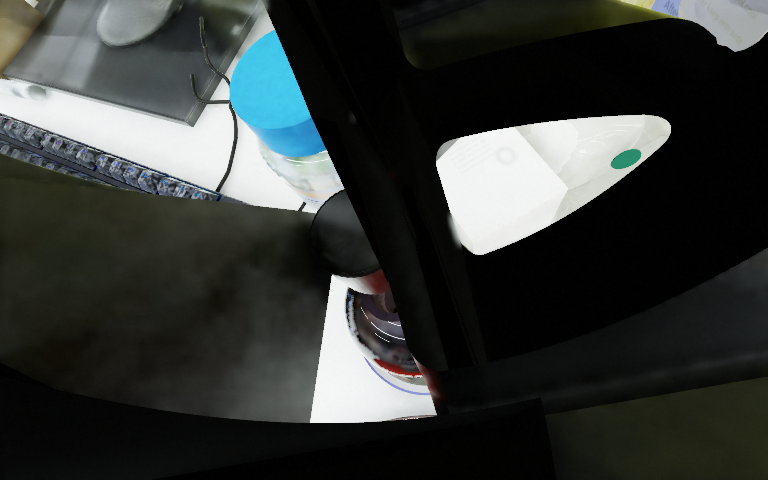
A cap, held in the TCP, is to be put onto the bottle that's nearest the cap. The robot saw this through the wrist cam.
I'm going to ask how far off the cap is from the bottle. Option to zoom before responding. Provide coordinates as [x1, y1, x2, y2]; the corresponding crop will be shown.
[230, 120, 450, 340]
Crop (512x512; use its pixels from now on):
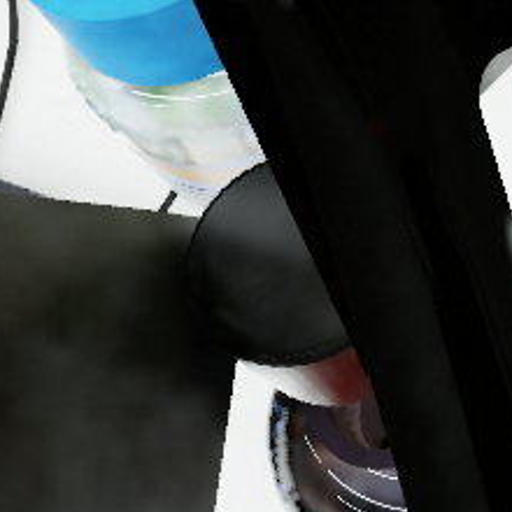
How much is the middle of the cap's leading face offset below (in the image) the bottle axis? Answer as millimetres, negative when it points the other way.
-9.1
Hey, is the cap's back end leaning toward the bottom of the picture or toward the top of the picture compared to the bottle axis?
up
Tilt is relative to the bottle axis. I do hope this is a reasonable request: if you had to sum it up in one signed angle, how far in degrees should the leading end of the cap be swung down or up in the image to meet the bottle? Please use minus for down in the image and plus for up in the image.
+2.3°
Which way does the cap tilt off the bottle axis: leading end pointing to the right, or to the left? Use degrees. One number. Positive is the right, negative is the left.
1.4
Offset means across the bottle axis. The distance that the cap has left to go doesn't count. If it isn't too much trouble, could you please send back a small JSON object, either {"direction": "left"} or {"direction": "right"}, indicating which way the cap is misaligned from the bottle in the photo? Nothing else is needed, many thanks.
{"direction": "left"}
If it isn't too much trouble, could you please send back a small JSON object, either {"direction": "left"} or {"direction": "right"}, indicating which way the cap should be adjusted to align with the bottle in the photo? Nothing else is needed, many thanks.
{"direction": "right"}
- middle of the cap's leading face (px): [340, 308]
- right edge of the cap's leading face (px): [441, 300]
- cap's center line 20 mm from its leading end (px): [293, 250]
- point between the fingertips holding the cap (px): [307, 223]
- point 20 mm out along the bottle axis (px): [346, 357]
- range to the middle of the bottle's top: 11.6 cm
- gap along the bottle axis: 10.4 mm
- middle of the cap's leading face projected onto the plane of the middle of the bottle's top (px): [358, 328]
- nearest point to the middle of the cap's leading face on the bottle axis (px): [364, 374]
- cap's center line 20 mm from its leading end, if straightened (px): [297, 256]
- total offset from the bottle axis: 9.7 mm
